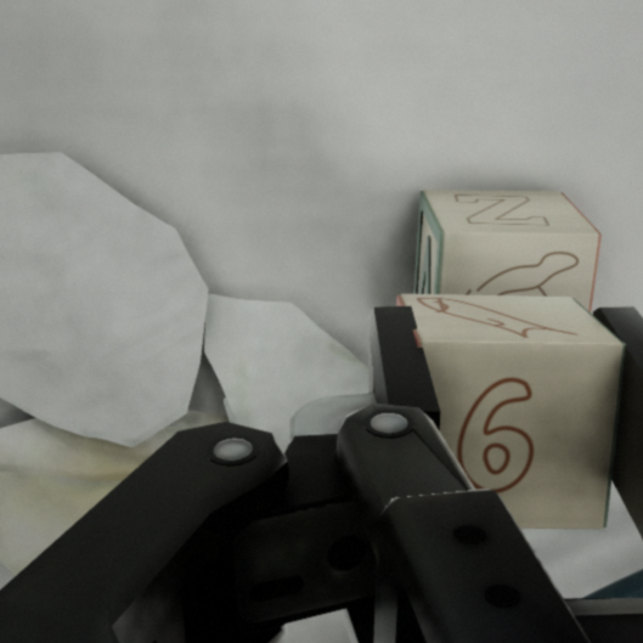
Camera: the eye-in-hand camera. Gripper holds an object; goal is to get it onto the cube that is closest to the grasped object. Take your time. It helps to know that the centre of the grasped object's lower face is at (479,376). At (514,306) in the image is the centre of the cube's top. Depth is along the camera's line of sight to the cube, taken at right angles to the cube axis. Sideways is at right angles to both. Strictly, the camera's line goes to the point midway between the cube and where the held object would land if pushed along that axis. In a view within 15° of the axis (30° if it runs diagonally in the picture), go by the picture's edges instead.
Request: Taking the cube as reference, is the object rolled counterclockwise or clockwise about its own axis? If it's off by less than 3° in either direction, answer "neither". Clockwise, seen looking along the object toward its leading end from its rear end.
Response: neither
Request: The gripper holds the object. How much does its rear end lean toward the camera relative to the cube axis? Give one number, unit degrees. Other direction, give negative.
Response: 7
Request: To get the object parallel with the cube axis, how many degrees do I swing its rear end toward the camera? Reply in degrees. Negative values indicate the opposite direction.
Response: -7
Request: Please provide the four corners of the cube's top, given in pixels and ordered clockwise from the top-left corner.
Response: (440,231), (603,233), (583,376), (429,375)
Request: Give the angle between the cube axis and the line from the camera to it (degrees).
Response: 25°
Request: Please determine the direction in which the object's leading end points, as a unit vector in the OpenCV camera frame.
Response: [-0.03, -0.27, 0.96]
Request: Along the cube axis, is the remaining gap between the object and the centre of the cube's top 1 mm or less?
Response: No
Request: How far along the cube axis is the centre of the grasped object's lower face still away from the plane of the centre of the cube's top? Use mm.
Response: 21.6 mm
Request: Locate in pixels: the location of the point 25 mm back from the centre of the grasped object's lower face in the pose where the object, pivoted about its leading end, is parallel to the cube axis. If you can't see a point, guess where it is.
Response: (509,447)
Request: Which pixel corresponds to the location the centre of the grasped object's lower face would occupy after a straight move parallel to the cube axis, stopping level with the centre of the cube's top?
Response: (459,328)
